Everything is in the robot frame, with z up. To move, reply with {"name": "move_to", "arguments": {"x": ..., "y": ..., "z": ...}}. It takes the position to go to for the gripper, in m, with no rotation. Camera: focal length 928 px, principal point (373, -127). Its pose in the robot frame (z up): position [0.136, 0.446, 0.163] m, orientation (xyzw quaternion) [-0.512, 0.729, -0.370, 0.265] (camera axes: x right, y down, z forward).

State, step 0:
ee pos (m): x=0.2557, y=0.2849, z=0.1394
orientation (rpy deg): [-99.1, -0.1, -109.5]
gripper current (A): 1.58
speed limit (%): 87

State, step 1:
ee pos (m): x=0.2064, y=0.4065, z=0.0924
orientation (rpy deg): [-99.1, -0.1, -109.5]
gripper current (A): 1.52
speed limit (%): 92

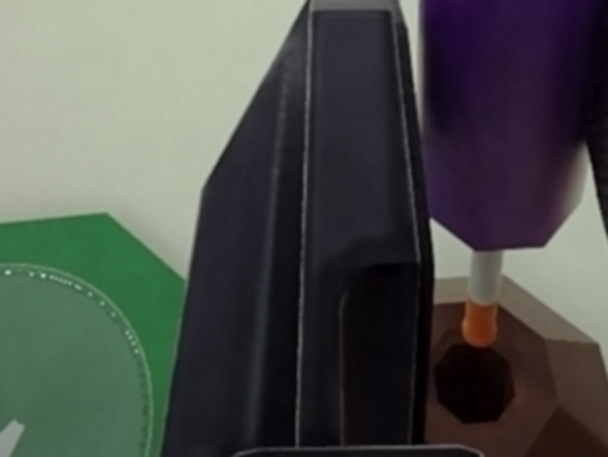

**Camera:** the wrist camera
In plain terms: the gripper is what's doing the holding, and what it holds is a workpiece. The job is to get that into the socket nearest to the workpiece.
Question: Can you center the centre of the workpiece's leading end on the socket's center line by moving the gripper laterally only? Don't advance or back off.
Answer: {"name": "move_to", "arguments": {"x": 0.2047, "y": 0.4074, "z": 0.0924}}
